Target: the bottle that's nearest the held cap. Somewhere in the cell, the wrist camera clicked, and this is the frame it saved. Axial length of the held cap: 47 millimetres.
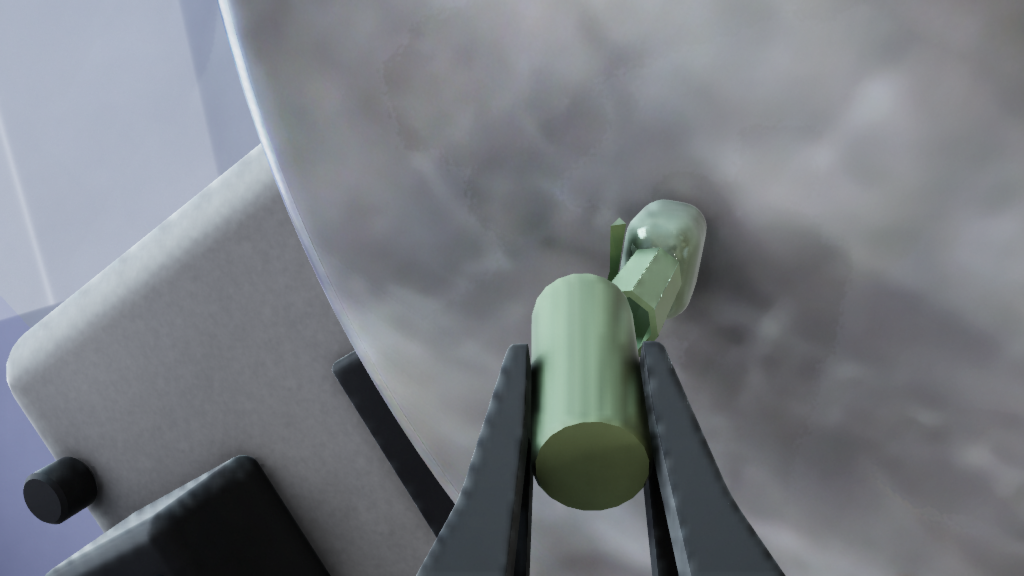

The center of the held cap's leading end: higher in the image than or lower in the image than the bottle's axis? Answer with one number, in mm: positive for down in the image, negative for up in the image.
-3.4

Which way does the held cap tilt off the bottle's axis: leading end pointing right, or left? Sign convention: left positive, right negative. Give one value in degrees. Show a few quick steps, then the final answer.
Leading end at (581, 317)
30 mm back along its center line: (587, 401)
If it were straight, that would be at (540, 370)
The difference has a component of 45.7 px right
At about 5.71 px/mm, that's 45.7 / 5.71 = 8.0 mm
Its back end leans asin(8.0 / 30) = 15° that way, so its leading end points left
So: 15

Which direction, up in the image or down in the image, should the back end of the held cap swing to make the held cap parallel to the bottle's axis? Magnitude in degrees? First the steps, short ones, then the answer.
Leading end at (581, 317)
30 mm back along its center line: (587, 401)
If it were straight, that would be at (540, 370)
The difference has a component of 29.5 px down in the image
At about 5.4 px/mm, that's 29.5 / 5.4 = 5.5 mm
Its back end leans asin(5.5 / 30) = 11° that way, so its leading end points up in the image
So: 11 degrees up

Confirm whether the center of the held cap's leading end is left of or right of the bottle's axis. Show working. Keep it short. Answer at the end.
Leading end at (581, 317), bottle at (621, 325)
Gap along the axis ≈ 7.5 mm
Pushed straight on, it lands at (589, 307)
Its miss has a component of 32.5 px left
Scale that way ≈ 4.59 px/mm
Offset = 32.5 / 4.59 = 7.1 mm
So: Left
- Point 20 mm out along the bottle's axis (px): (602, 357)
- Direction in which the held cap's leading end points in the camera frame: [0.05, -0.45, 0.89]
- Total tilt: 19 degrees
